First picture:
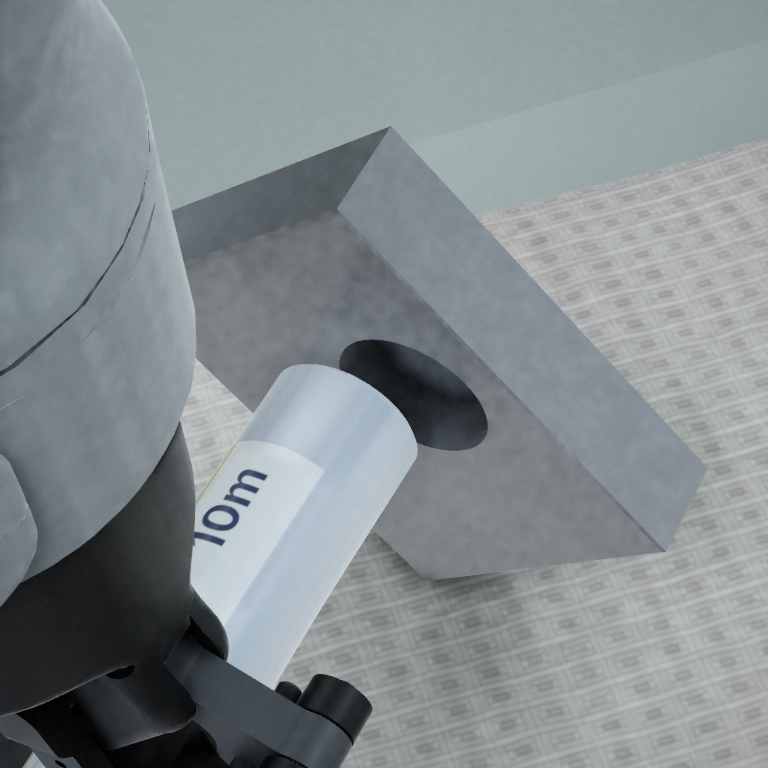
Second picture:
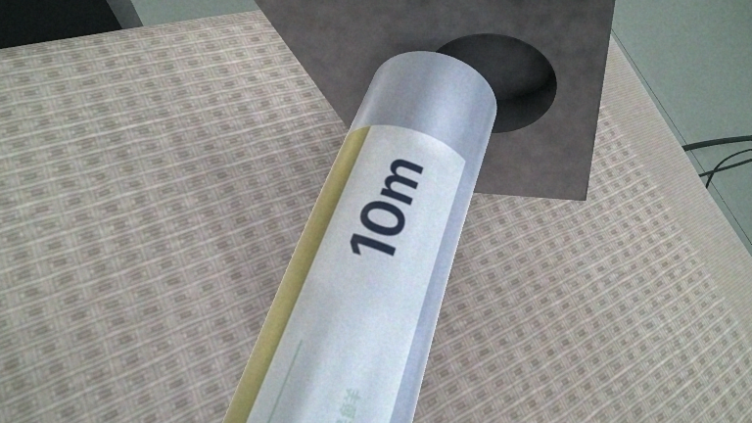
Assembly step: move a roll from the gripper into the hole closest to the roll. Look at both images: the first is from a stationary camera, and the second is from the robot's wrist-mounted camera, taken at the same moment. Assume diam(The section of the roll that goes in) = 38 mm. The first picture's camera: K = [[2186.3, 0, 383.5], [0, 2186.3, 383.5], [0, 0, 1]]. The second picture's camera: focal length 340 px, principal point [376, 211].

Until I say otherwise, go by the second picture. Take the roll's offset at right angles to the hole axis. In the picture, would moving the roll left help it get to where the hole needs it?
No
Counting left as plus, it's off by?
14 mm
